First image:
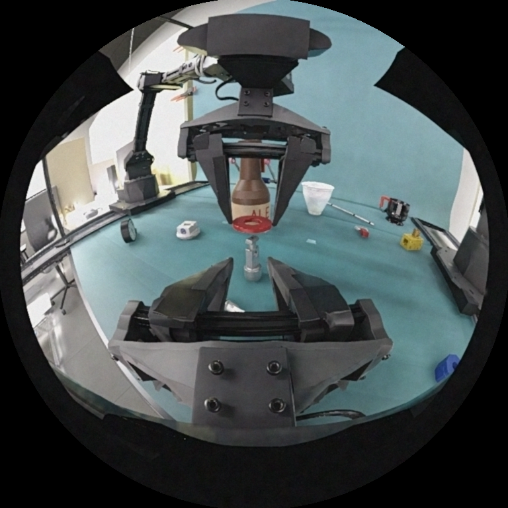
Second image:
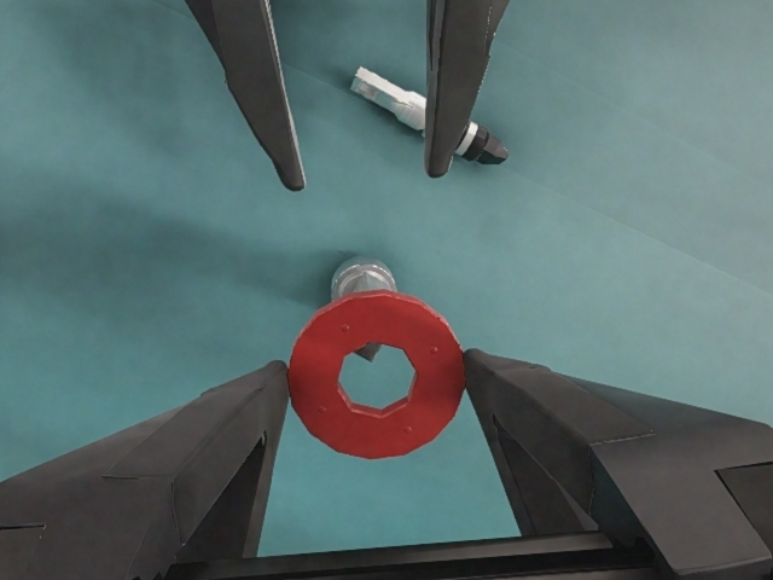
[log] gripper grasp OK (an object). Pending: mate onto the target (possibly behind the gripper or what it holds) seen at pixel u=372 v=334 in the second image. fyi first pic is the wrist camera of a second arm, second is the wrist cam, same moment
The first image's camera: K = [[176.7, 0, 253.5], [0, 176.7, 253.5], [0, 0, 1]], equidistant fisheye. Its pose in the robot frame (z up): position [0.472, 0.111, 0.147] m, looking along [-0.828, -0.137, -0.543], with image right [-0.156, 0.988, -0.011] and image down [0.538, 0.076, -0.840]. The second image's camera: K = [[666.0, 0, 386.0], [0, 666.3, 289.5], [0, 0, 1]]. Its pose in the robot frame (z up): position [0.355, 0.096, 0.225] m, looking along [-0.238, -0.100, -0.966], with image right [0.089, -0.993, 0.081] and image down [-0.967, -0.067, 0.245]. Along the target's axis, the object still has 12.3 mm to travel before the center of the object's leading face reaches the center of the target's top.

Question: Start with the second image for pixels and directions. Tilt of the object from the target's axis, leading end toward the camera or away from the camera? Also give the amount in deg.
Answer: 2° toward

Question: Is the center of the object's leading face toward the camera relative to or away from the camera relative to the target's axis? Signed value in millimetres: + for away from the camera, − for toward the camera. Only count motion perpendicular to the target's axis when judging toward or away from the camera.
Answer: 5.8
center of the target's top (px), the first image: (252, 237)
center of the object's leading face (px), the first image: (252, 225)
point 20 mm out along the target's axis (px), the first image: (252, 221)
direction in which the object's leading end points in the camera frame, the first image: [-0.02, 0.86, 0.51]
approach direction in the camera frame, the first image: [0.01, 0.84, 0.54]
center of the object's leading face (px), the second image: (376, 372)
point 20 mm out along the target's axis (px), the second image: (377, 361)
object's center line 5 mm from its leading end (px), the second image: (377, 380)
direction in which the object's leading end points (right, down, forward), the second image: [-0.05, -0.28, 0.96]
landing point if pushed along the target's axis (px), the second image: (373, 355)
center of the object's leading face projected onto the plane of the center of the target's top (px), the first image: (252, 235)

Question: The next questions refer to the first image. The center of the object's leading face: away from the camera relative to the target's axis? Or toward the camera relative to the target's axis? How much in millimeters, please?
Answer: 5.9 mm away

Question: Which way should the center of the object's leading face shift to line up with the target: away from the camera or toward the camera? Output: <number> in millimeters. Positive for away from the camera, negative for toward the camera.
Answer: -5.9
